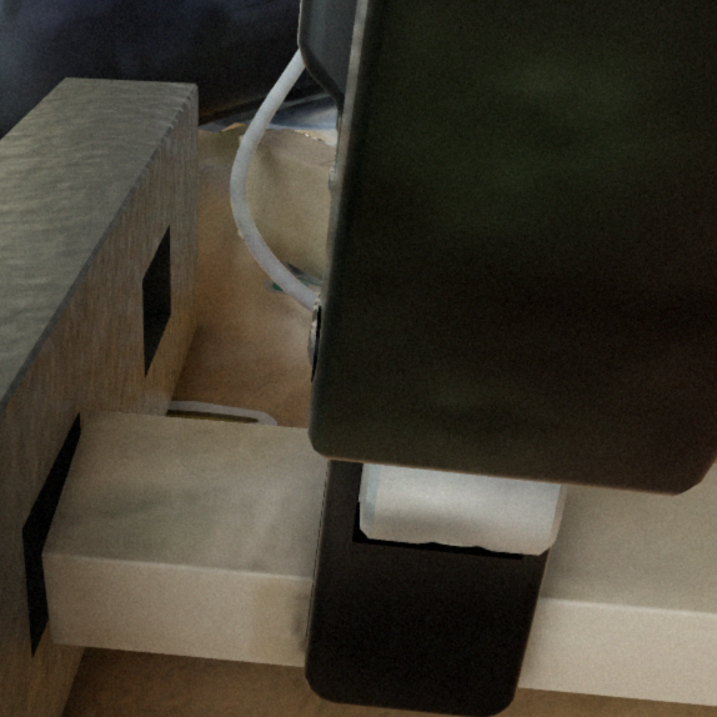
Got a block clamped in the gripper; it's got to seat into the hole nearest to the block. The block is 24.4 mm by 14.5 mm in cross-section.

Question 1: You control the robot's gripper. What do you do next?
Turn the block 12° clockwise, as seen from its tail end. Then guide it straight in.
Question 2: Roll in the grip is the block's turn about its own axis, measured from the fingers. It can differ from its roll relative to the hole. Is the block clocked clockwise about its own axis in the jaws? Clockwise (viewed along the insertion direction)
no
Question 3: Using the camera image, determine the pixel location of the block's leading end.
(70, 522)
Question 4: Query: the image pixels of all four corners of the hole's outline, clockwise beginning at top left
(79, 410), (85, 527), (32, 660), (21, 529)
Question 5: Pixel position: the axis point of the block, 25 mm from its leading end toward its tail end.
(285, 542)
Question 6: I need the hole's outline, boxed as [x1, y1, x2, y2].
[21, 410, 85, 660]
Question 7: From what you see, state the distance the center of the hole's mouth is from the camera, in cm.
14.7 cm
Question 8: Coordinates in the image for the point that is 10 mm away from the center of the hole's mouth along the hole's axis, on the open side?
(142, 534)
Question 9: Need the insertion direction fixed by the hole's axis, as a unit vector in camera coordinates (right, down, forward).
[-1.00, -0.06, 0.06]
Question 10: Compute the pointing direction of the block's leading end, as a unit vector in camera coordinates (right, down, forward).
[-1.00, -0.08, 0.05]
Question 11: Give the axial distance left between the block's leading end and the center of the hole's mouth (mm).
1
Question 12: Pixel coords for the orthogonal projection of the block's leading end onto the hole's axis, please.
(69, 529)
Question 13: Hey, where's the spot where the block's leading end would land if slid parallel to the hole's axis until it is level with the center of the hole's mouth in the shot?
(57, 521)
